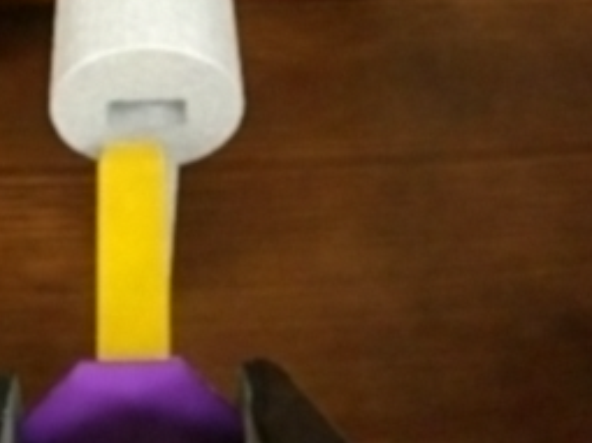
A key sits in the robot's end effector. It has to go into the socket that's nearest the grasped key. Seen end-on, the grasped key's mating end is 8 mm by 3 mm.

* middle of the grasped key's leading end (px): (132, 144)
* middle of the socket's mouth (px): (146, 113)
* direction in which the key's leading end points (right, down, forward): [-0.01, -0.88, 0.47]
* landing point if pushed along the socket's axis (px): (132, 113)
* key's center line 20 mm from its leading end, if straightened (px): (133, 286)
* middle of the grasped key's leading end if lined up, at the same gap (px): (147, 143)
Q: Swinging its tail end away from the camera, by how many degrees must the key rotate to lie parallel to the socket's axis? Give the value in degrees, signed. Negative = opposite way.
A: -13.4
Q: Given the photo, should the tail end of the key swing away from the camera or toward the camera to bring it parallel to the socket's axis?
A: toward
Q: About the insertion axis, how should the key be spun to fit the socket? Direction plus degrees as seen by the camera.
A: CW 6.5°
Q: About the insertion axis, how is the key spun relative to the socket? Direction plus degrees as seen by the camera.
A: CCW 6.5°
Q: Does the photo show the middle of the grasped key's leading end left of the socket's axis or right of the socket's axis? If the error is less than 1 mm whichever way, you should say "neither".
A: left
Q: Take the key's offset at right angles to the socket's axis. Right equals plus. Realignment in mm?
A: 1.9 mm
